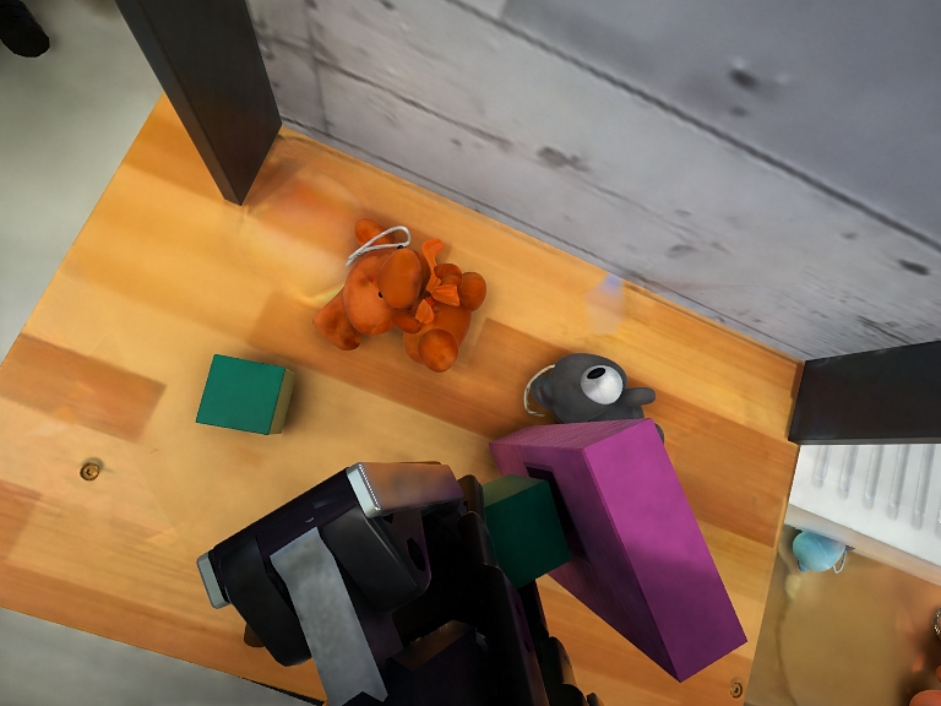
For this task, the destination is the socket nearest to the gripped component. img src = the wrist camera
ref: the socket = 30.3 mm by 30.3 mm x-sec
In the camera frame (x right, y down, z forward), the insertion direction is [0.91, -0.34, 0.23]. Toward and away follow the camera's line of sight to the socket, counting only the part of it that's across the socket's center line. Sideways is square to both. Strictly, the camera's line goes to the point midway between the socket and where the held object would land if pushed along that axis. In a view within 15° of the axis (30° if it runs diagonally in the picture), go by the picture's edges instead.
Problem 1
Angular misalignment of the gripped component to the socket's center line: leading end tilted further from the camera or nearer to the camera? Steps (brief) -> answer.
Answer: If it were straight, the gripped component would be seen about 77° from end-on
It's seen about 65° from end-on
Its rear end leans 77 - 65 = 12° nearer to the camera, so its leading end points further from the camera
So: further
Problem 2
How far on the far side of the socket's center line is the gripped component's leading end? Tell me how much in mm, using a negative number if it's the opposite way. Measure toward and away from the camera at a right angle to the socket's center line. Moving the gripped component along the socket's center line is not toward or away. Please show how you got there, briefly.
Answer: Leading end at (538, 513), socket at (553, 507)
Gap along the axis ≈ 4.7 mm
Pushed straight in, it lands at (549, 508)
Its miss has a component of 3.6 px further from the camera
Scale that way ≈ 0.69 px/mm
Offset = 3.6 / 0.69 = 5.2 mm
So: +5.2
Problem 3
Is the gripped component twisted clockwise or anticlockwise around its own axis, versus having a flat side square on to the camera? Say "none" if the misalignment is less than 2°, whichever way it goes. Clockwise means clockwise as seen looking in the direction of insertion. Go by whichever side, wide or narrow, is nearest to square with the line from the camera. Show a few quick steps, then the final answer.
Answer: Across its leading end, its midline runs from (527, 476) to (550, 550)
Square to the camera, that would run from (522, 477) to (556, 551)
So it's rolled about 20° clockwise
So: clockwise
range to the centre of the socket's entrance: 18.9 cm
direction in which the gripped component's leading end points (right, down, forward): [0.88, -0.25, 0.41]
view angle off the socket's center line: 75°
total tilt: 12°
